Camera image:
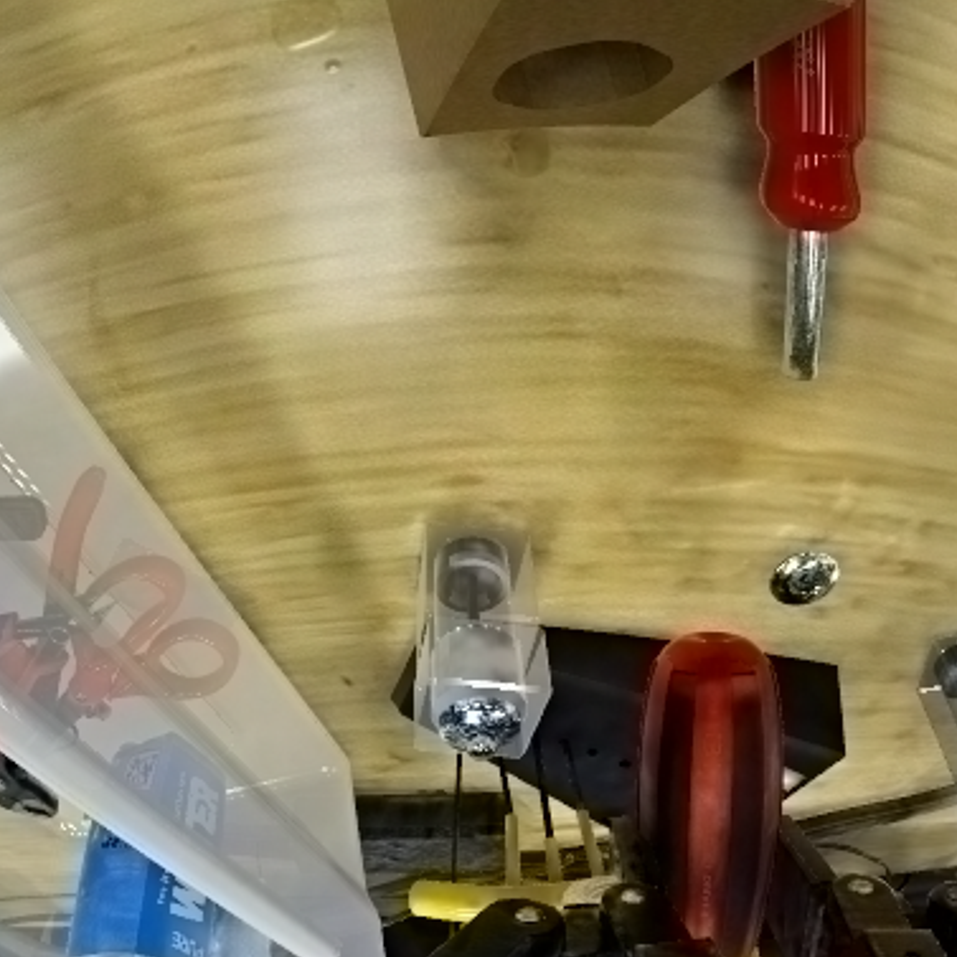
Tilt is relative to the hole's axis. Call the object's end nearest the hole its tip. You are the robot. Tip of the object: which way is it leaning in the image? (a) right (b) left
a

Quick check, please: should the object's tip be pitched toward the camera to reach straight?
Yes

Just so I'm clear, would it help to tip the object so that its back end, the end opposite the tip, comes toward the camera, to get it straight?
No

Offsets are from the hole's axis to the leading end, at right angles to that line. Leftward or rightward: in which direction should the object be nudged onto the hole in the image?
Leftward

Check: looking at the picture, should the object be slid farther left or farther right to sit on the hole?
Farther left
